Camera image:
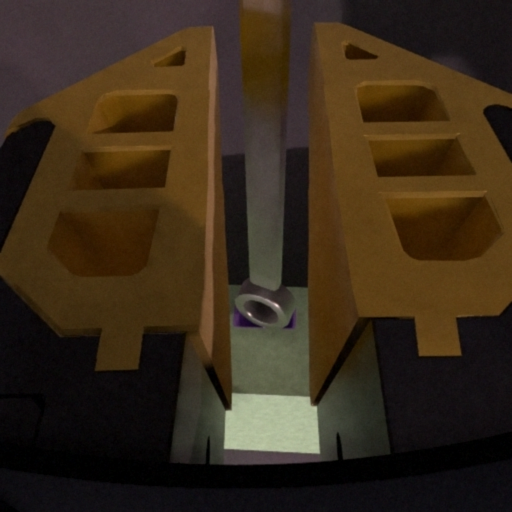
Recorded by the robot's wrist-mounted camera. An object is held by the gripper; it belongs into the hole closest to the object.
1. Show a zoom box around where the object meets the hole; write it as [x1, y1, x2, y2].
[190, 180, 390, 380]
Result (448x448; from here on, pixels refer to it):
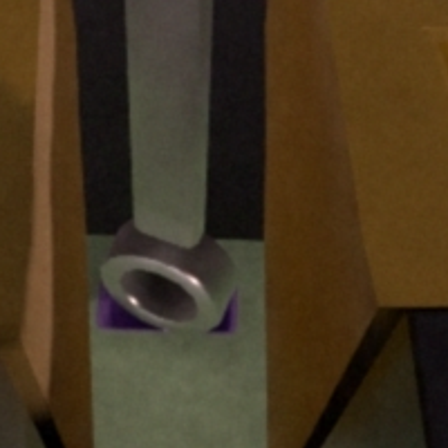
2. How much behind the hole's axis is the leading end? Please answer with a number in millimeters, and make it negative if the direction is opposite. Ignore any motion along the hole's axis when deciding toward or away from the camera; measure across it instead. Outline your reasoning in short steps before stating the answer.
Leading end at (169, 308), hole at (167, 304)
Gap along the axis ≈ 1.8 mm
Pushed straight in, it lands at (169, 316)
Its miss has a component of 11.2 px toward the viewer
Scale that way ≈ 6.54 px/mm
Offset = 11.2 / 6.54 = 1.7 mm
Answer: -1.7
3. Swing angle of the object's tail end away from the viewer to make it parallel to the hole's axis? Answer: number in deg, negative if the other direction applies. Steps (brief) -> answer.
If it were straight, the object would be seen about 31° from end-on
It's seen about 30° from end-on
Its tail end leans 31 - 30 = 1° toward the viewer, so its leading end points away from the viewer
Answer: +1
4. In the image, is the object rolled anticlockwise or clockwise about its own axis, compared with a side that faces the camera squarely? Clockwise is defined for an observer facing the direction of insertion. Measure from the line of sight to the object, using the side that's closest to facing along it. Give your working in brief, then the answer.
Across its leading end, its midline runs from (136, 296) to (202, 321)
Square to the camera, that would run from (133, 308) to (205, 309)
So it's rolled about 23° clockwise
Answer: Clockwise
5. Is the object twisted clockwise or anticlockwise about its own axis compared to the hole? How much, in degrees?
Clockwise, 20°
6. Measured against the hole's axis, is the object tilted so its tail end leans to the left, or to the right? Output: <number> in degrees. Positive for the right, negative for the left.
+1
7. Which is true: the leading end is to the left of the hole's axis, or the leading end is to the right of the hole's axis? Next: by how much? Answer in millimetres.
Right, 0.2 mm
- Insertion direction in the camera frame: [0.02, 0.61, 0.79]
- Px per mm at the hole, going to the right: 7.6
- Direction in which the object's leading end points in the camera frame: [0.01, 0.60, 0.80]
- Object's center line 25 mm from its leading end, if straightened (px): (166, 193)
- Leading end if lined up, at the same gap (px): (167, 297)
